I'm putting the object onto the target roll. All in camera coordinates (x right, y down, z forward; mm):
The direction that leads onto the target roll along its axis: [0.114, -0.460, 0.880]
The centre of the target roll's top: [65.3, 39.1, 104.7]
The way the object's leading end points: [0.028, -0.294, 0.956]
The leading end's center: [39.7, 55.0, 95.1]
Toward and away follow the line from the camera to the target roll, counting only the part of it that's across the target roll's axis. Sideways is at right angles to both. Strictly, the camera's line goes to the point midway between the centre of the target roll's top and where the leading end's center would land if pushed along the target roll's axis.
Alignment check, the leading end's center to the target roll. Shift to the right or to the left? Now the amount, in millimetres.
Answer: Right, 25.5 mm
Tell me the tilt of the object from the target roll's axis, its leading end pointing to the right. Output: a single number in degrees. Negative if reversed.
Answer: -9.1
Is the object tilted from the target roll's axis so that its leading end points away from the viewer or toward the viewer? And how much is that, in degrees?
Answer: Away, 7.3°
